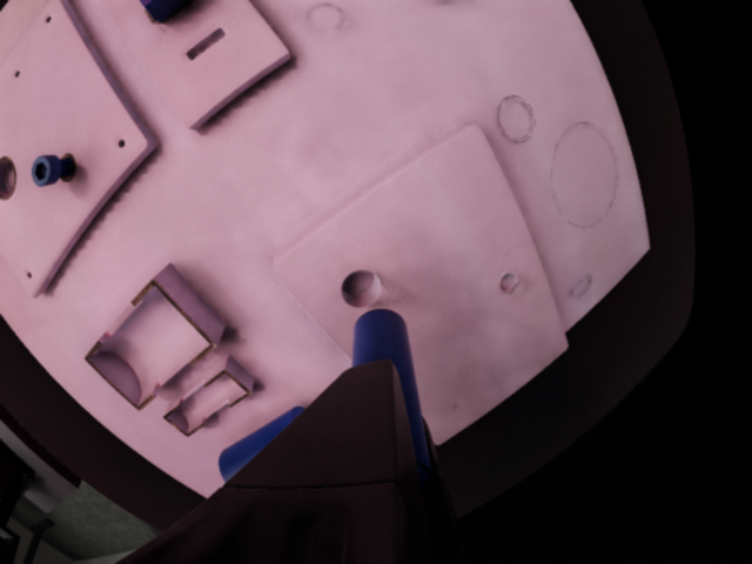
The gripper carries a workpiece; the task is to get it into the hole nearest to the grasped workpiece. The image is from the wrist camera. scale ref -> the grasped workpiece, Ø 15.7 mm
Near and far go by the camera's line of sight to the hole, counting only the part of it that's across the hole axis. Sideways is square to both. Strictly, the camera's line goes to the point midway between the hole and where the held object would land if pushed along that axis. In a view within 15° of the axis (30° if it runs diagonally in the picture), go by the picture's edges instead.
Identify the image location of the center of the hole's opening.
[361, 289]
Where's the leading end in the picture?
[380, 330]
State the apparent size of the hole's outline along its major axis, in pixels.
40 px
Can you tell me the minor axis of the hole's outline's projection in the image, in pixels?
36 px
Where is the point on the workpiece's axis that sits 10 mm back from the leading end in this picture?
[381, 351]
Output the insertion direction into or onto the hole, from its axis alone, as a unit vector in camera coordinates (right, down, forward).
[-0.22, -0.35, 0.91]
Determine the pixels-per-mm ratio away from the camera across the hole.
2.2
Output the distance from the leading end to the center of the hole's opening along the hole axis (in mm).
44.4 mm
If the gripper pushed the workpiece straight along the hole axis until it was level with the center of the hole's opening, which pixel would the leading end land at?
[355, 279]
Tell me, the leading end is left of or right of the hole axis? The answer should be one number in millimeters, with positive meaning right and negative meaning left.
-0.2
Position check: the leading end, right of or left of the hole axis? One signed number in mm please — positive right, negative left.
-0.2
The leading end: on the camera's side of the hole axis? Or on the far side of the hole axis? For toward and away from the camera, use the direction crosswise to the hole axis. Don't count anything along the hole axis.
Camera's side
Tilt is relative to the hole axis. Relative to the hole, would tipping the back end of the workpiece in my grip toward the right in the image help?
Yes
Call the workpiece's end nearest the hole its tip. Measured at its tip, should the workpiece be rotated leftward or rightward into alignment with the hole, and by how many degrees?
Leftward, 12.6°
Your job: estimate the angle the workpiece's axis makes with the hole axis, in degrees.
12.6°
